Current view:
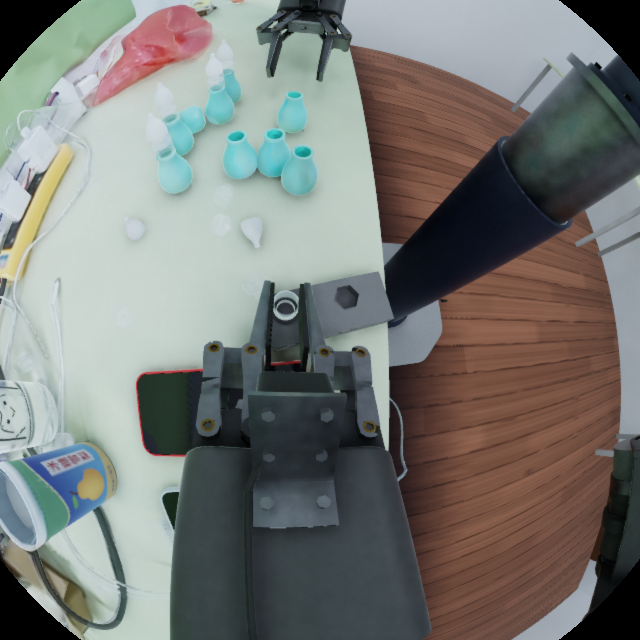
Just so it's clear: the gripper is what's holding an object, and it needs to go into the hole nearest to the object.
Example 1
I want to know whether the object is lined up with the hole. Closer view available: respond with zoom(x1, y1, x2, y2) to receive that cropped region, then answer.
zoom(220, 270, 320, 370)
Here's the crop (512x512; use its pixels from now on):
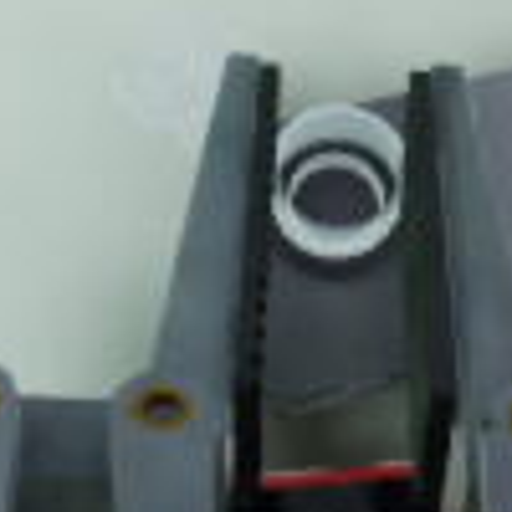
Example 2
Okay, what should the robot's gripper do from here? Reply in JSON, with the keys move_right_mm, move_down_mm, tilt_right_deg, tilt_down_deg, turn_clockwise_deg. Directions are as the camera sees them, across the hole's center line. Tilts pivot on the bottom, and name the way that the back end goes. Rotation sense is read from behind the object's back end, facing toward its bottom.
{"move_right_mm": 0.2, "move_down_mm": -0.2, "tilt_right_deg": -1, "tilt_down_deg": 5, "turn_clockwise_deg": 0}
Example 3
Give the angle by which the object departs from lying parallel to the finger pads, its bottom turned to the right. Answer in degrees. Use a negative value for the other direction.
0
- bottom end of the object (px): (334, 209)
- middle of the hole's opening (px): (335, 211)
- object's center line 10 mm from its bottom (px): (337, 188)
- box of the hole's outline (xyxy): [264, 143, 406, 282]
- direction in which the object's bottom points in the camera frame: [-0.16, 0.28, 0.95]
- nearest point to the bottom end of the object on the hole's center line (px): (335, 208)
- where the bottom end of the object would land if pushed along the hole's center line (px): (334, 213)
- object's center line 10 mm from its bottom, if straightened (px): (335, 193)
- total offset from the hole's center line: 0.3 mm
